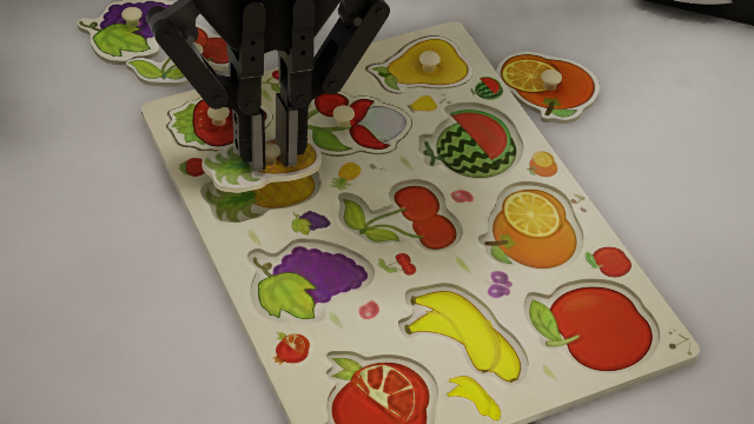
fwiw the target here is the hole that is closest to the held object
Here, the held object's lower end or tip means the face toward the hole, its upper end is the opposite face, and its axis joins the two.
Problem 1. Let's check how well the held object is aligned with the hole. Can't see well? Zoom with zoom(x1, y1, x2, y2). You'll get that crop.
zoom(140, 40, 350, 250)
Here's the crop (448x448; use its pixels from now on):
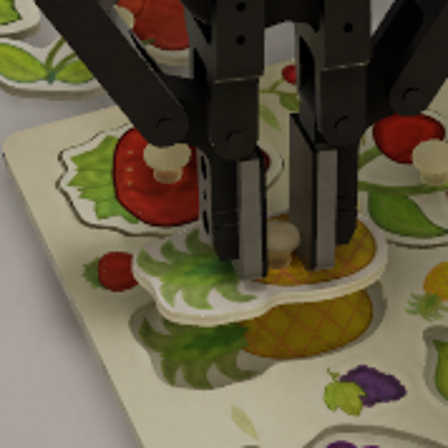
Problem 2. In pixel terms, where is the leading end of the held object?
[264, 266]
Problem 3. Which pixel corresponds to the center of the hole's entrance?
[262, 319]
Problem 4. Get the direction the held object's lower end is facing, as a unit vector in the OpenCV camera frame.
[-0.07, 0.77, 0.63]
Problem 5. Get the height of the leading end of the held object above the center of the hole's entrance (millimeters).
20.4 mm
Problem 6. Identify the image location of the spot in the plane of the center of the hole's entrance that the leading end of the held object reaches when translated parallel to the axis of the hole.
[266, 319]
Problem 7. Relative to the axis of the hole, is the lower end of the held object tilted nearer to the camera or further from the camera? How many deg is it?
nearer, 8°
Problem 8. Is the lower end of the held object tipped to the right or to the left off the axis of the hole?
left
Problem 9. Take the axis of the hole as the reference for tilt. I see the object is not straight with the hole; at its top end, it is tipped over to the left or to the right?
It is tipped to the right.
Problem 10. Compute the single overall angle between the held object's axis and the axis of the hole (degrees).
9°
